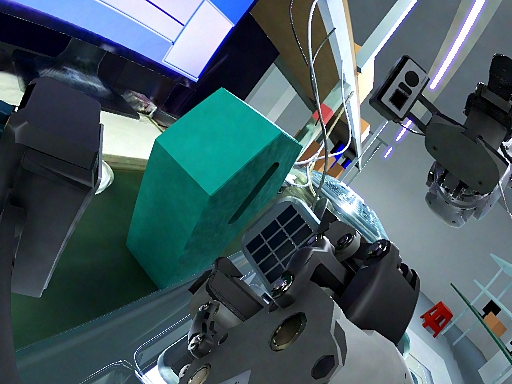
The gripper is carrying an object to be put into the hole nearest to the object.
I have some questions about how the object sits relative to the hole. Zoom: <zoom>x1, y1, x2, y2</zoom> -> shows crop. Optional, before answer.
<zoom>180, 130, 350, 300</zoom>
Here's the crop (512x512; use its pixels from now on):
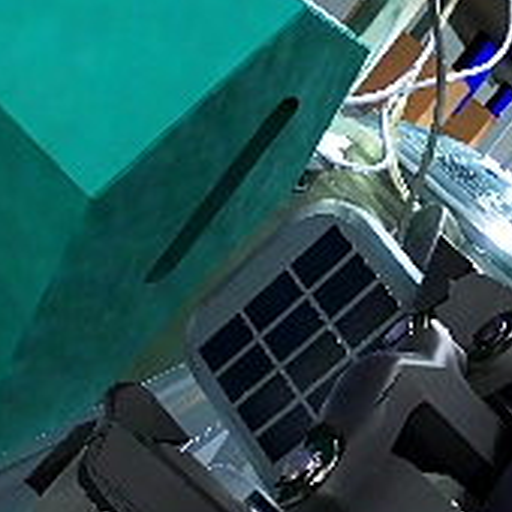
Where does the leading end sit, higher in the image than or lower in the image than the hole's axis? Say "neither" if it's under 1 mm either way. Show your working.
Leading end at [253, 259], hole at [220, 194]
Gap along the axis ≈ 14.7 mm
Pushed straight in, it lands at [207, 216]
Its miss has a component of 25.1 px down in the image
Scale that way ≈ 4.42 px/mm
Offset = 25.1 / 4.42 = 5.7 mm
Answer: lower
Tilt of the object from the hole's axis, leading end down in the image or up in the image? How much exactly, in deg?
up, 10 degrees
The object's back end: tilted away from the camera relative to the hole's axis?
no
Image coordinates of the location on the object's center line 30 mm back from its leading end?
[330, 364]
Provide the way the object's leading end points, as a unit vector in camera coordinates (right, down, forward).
[-0.52, -0.71, 0.48]
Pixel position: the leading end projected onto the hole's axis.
[268, 237]
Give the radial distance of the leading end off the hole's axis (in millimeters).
7.2 mm
